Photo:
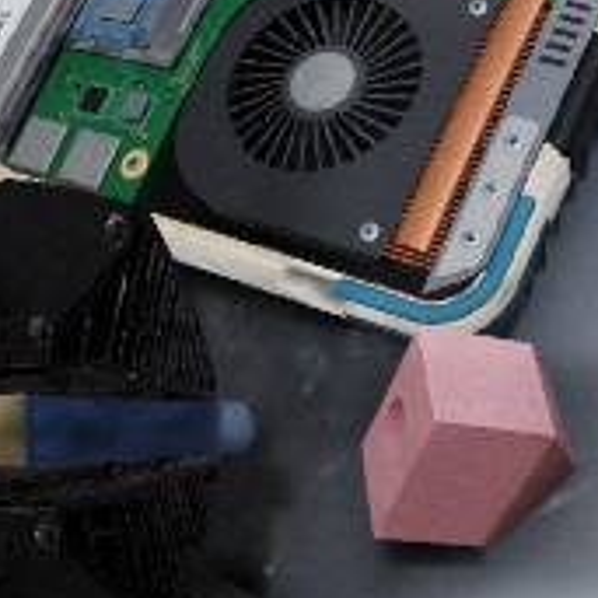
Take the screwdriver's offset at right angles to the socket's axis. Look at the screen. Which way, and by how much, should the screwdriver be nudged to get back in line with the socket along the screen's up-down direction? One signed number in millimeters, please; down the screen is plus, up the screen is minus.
-2.3 mm

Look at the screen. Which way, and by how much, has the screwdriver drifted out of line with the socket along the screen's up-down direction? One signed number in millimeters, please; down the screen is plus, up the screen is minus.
+2.3 mm

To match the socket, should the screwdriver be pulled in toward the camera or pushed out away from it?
Pulled in

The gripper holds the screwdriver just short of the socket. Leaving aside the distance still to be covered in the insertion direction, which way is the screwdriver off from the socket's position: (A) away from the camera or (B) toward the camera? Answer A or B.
A

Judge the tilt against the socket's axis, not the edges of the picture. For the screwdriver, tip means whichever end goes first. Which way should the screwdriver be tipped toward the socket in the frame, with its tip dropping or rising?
dropping

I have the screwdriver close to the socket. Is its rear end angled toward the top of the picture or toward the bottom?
Bottom

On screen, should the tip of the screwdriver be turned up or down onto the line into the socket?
down
